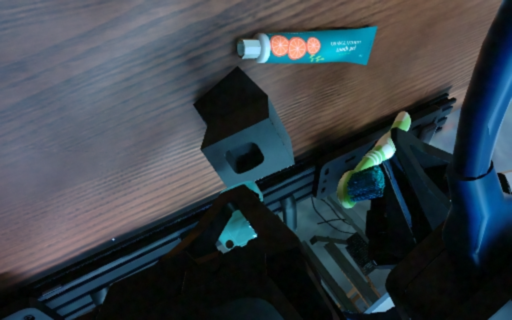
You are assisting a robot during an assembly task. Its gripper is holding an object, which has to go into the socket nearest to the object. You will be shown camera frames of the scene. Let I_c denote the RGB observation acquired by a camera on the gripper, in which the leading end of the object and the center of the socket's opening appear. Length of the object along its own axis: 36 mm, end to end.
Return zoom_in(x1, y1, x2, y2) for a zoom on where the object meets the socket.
zoom_in(160, 90, 320, 250)
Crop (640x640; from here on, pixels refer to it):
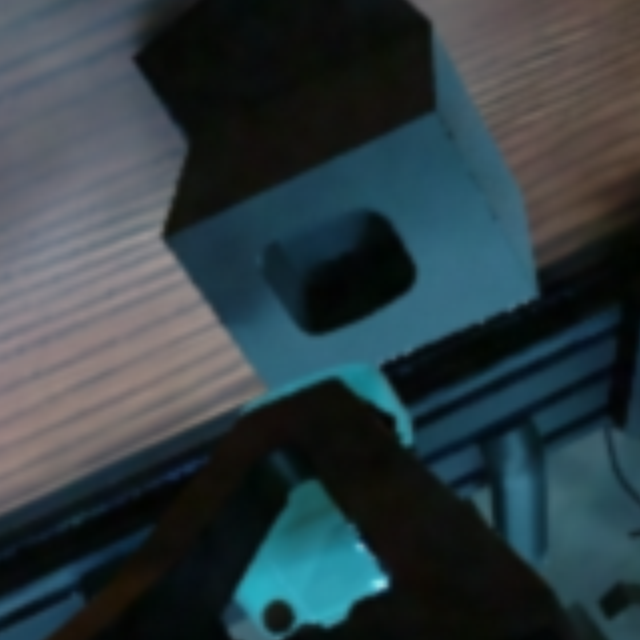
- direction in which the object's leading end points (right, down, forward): [0.00, -0.52, 0.86]
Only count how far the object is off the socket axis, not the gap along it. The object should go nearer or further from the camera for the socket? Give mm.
Nearer, 4.7 mm.
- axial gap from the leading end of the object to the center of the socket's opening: 31.8 mm
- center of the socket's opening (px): (339, 271)
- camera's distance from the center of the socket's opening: 21.4 cm
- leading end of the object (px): (327, 411)
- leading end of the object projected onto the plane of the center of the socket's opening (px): (336, 295)
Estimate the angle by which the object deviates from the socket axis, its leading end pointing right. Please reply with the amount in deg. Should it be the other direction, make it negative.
-1
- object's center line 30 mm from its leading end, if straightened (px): (316, 556)
